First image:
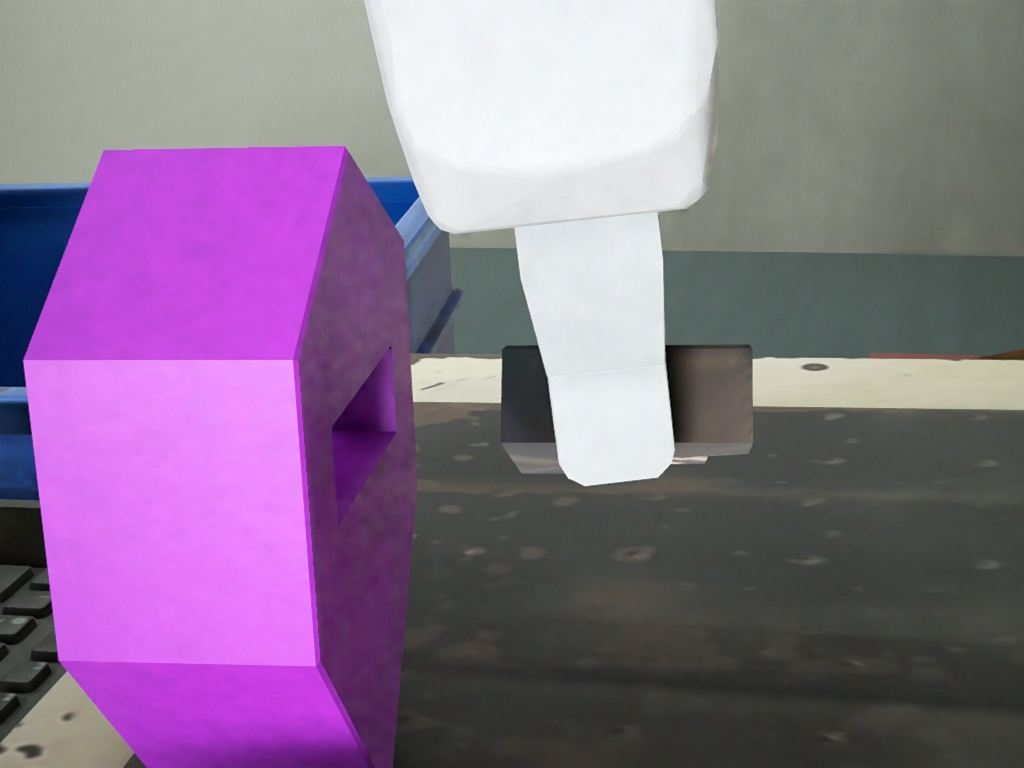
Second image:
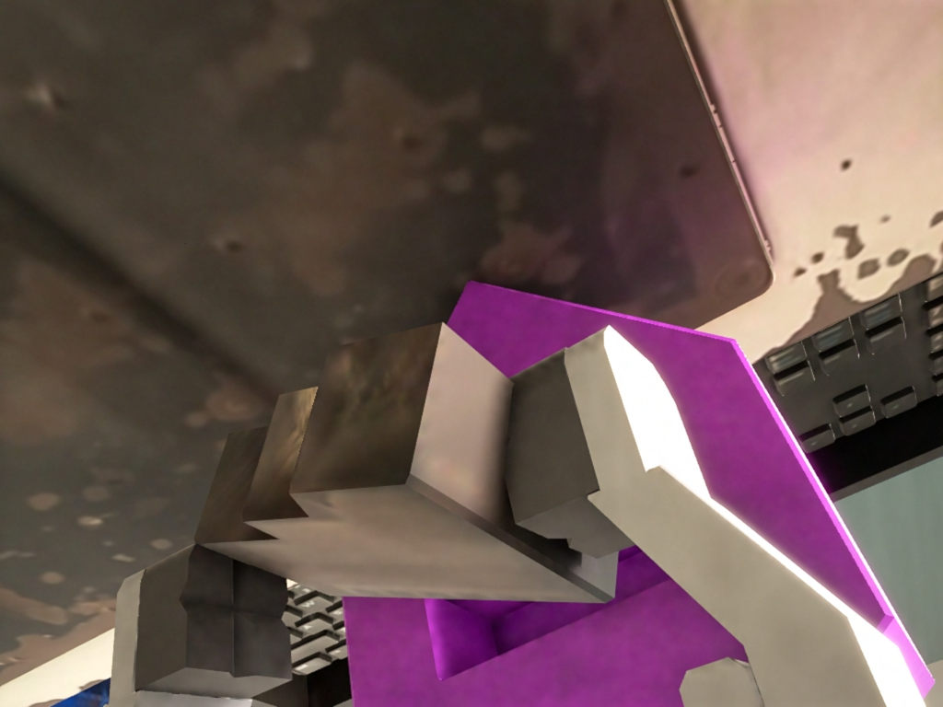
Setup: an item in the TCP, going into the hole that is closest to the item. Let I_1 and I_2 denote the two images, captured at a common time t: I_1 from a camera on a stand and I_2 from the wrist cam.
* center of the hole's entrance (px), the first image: [366, 429]
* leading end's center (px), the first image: [512, 413]
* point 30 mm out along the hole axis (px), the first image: [536, 430]
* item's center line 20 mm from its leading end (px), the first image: [627, 413]
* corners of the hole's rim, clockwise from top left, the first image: [391, 344], [396, 431], [338, 526], [331, 427]
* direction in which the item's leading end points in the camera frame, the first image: [-1.00, 0.00, 0.08]
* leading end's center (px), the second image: [464, 543]
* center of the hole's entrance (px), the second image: [554, 575]
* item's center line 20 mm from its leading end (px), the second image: [370, 493]
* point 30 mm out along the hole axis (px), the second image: [456, 512]
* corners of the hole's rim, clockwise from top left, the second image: [422, 588], [672, 465], [714, 559], [438, 682]
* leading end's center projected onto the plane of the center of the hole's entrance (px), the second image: [547, 593]
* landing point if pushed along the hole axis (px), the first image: [368, 413]

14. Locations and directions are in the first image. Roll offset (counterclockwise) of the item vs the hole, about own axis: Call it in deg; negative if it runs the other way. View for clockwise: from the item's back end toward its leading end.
-25

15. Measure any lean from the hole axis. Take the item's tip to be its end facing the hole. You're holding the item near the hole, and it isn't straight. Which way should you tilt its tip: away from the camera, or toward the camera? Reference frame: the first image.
away

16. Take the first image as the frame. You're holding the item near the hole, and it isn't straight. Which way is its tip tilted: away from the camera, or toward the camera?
toward

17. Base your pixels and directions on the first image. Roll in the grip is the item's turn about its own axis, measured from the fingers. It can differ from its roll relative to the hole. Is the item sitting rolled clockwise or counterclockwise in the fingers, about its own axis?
clockwise

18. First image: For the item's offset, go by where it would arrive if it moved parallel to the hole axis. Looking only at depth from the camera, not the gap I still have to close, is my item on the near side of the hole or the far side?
It's on the far side.
